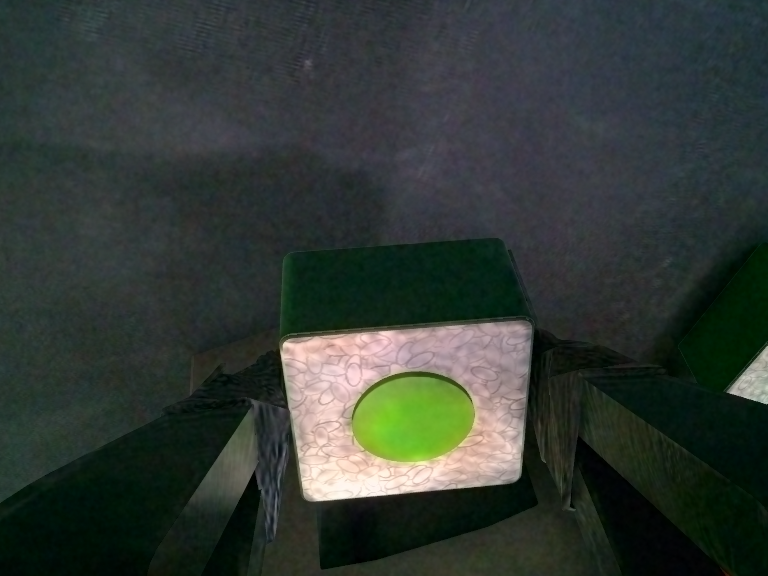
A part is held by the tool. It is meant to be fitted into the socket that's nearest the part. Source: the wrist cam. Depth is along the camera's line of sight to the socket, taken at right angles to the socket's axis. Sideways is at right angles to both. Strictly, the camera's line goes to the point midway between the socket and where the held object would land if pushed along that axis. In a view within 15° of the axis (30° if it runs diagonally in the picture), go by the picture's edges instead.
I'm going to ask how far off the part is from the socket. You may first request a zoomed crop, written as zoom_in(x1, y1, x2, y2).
zoom_in(160, 146, 590, 576)
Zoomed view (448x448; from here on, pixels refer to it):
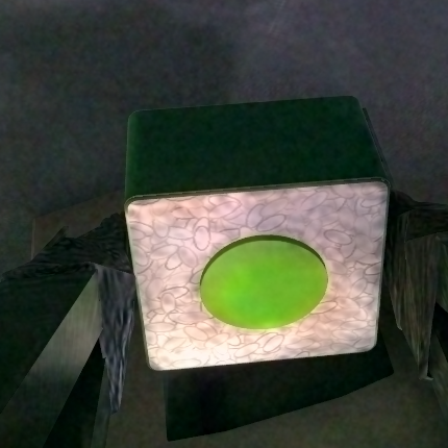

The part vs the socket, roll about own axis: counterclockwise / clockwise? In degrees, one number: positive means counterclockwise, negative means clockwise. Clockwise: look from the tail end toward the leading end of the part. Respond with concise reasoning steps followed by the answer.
Across its leading end, its midline runs from [148, 323] to [362, 303]
Matched to the socket, that would run from [148, 325] to [361, 301]
So it's rolled about 2° clockwise
Answer: -2

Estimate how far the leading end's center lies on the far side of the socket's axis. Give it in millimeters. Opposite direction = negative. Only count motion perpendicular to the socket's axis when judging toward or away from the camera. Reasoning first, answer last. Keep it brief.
Leading end at [256, 313], socket at [268, 351]
Gap along the axis ≈ 9.4 mm
Pushed straight in, it lands at [271, 343]
Its miss has a component of 5.5 px farther from the camera
Scale that way ≈ 4.59 px/mm
Offset = 5.5 / 4.59 = 1.2 mm
Answer: 1.2

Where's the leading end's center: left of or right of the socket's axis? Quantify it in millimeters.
Right, 1.2 mm

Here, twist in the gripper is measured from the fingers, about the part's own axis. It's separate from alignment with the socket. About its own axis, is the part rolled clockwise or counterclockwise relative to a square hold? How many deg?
Counterclockwise, 1°
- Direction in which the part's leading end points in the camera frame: [0.04, 0.79, 0.61]
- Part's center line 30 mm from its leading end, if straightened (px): [197, 201]
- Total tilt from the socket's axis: 17°
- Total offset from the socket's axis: 1.7 mm
